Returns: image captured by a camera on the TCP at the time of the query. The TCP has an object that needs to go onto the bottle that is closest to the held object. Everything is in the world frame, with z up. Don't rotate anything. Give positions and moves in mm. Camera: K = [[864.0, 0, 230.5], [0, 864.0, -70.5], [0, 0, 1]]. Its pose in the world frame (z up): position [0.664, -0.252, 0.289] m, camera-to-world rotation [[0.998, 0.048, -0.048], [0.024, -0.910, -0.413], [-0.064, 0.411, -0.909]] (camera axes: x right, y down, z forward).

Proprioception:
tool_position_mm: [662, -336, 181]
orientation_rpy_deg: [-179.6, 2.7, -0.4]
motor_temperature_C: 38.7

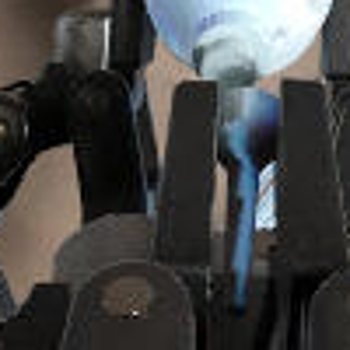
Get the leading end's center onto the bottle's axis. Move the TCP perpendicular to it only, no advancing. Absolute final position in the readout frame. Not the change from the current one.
[659, -333, 181]
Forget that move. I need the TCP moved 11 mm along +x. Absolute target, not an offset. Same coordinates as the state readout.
[673, -336, 181]
